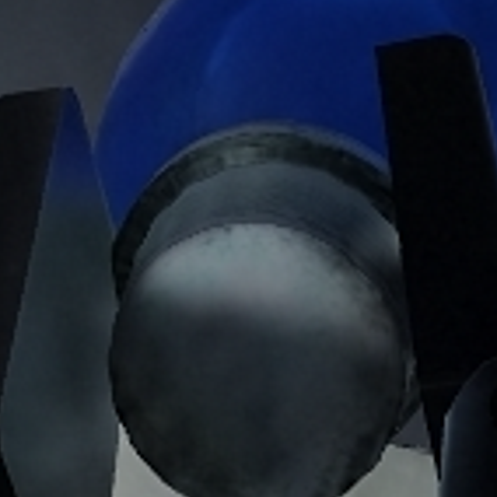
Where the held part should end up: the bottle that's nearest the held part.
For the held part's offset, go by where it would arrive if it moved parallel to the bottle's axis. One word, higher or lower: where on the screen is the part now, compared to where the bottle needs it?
lower
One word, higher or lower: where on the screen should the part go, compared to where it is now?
higher
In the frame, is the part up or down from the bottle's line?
It's down from the line in the frame.
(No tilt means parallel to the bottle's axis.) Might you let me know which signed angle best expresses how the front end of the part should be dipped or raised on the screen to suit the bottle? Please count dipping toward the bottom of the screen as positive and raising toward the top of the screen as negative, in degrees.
+2°
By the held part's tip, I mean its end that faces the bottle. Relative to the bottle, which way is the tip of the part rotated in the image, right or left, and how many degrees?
Left, 3 degrees
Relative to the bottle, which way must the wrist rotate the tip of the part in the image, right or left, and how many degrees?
Right, 3 degrees
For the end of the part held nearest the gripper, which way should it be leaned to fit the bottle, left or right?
left
